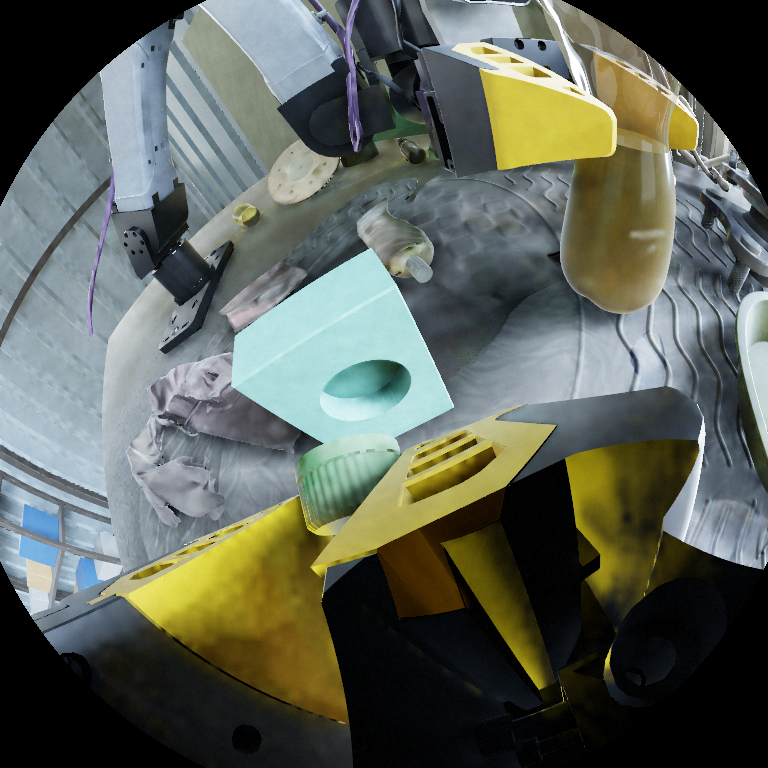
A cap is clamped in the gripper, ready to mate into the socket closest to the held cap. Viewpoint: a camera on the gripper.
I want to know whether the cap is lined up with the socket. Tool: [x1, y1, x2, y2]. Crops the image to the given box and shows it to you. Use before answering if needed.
[180, 270, 500, 590]
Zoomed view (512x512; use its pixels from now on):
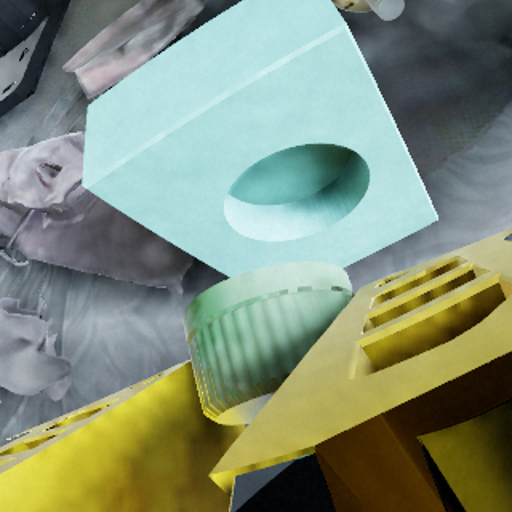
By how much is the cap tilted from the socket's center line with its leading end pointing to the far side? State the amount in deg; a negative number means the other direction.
-2
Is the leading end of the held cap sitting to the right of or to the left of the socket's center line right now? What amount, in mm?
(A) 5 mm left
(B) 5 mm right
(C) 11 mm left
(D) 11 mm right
C
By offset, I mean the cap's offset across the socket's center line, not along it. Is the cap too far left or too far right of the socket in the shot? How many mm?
Left, 11 mm
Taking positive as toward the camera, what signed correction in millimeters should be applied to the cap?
-4 mm
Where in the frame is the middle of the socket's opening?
(298, 197)
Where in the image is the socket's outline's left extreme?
(226, 219)
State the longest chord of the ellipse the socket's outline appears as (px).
151
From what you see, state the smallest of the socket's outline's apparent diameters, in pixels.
89
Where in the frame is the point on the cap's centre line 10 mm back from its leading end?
(283, 360)
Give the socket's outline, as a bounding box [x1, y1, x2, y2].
[224, 143, 370, 241]
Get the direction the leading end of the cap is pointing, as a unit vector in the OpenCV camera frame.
[-0.32, -0.77, 0.55]
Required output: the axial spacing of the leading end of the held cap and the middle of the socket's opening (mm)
22
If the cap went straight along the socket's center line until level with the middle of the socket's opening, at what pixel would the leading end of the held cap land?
(240, 203)
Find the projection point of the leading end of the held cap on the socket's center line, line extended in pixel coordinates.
(332, 294)
